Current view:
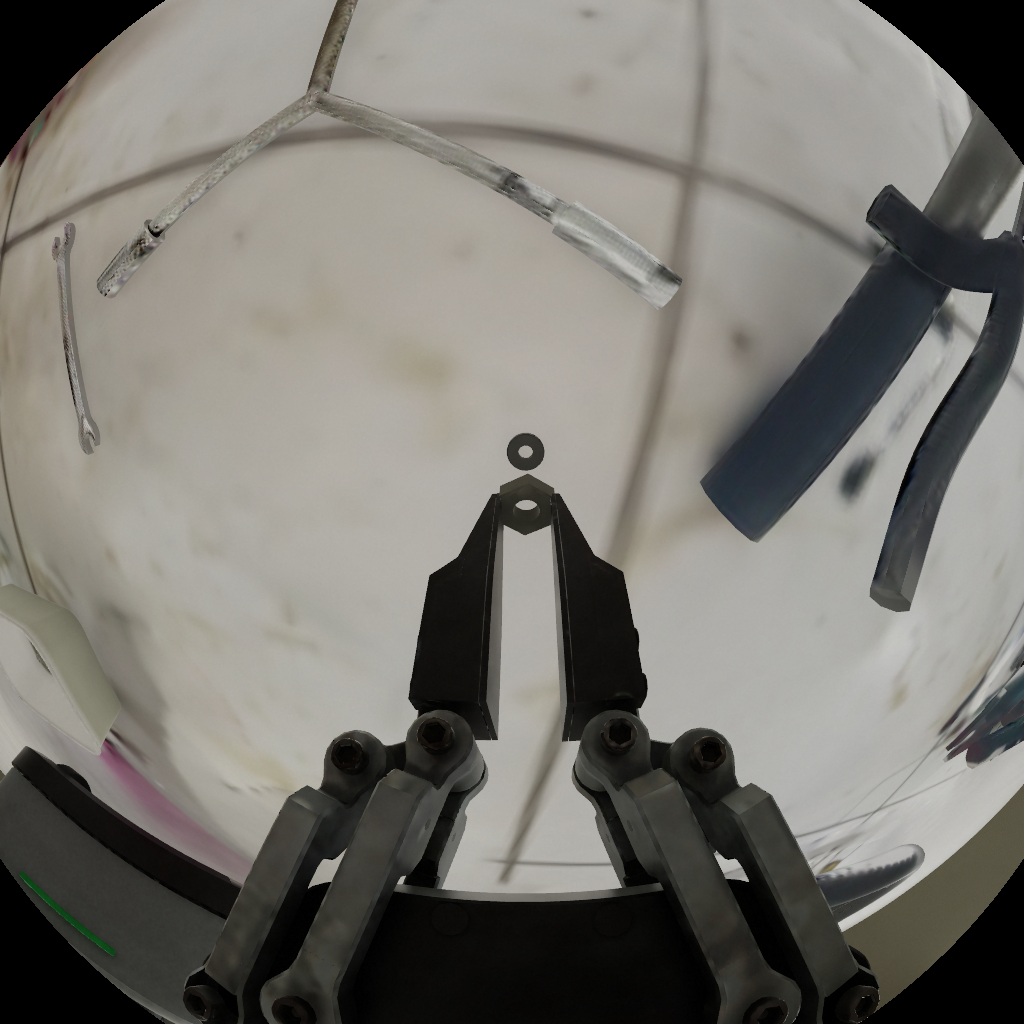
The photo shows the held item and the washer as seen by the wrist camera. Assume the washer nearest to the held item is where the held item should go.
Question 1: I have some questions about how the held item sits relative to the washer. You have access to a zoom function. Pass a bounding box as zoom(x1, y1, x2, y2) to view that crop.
zoom(440, 390, 600, 550)
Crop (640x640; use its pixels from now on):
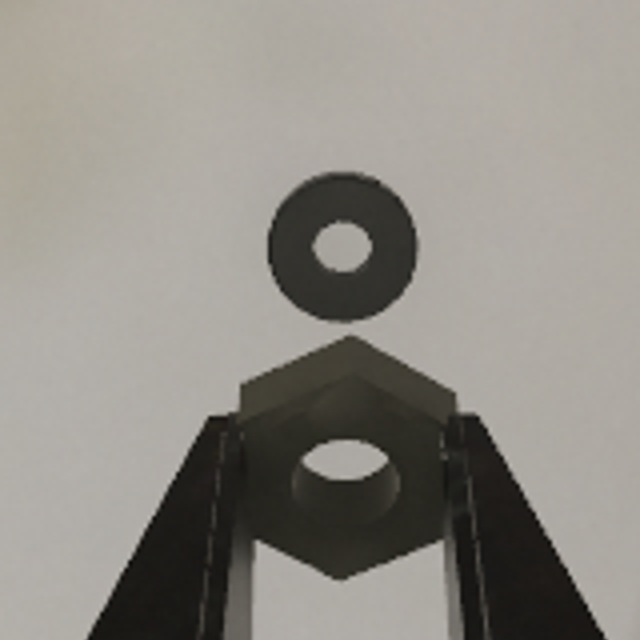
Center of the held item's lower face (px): [345, 433]
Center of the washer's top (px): [342, 251]
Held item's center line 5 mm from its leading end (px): [345, 476]
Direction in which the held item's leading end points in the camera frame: [0.02, -0.57, 0.82]
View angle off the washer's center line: 12°
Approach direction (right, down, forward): [0.02, -0.35, 0.94]
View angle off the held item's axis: 33°
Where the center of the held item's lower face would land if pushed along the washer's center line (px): [342, 302]
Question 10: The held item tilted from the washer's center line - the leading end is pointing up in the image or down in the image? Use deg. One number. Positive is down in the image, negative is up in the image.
-14
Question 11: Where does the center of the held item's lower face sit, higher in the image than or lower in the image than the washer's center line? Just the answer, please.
Lower
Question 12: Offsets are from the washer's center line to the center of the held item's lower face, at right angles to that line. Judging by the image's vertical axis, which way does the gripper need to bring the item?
Up
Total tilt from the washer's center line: 14°
